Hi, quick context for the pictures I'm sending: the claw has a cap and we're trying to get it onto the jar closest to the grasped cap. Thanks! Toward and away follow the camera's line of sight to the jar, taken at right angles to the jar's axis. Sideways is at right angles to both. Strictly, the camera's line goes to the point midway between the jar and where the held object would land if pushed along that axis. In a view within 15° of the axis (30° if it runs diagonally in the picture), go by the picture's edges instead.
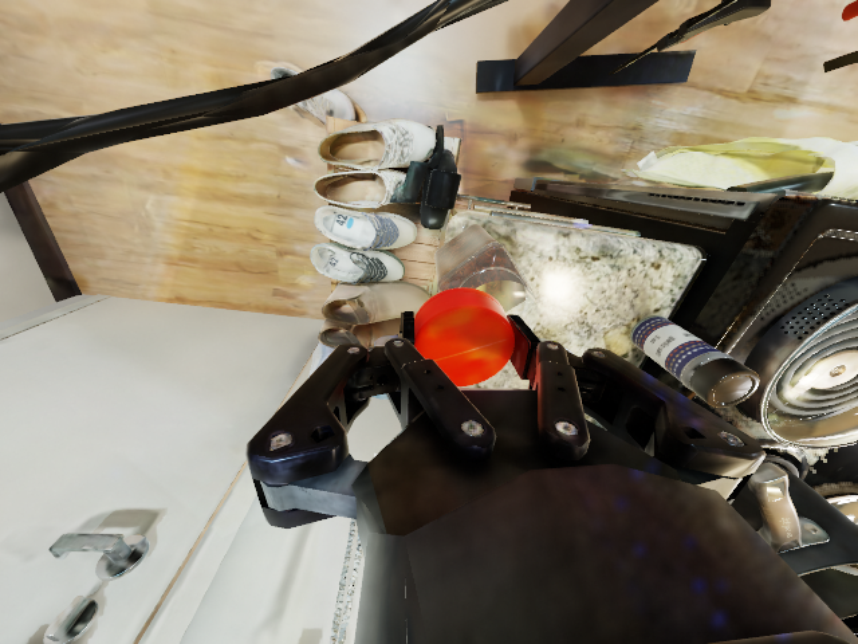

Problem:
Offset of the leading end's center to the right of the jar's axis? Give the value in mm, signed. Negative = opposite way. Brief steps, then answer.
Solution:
Leading end at [459, 328], jar at [497, 318]
Gap along the axis ≈ 8.8 mm
Pushed straight on, it lands at [457, 321]
Its miss has a component of 39.0 px to the left
Scale that way ≈ 1.61 px/mm
Offset = 39.0 / 1.61 = 24.2 mm
Answer: -24.2
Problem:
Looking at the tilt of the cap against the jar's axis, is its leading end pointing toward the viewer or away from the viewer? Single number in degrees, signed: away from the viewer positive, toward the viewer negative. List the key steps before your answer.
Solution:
If it were straight, the cap would be seen about 30° from end-on
It's seen about 35° from end-on
Its back end leans 35 - 30 = 5° away from the viewer, so its leading end points toward the viewer
Answer: -5
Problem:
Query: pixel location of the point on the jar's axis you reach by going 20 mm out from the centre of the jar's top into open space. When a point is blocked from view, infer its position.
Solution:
[505, 334]
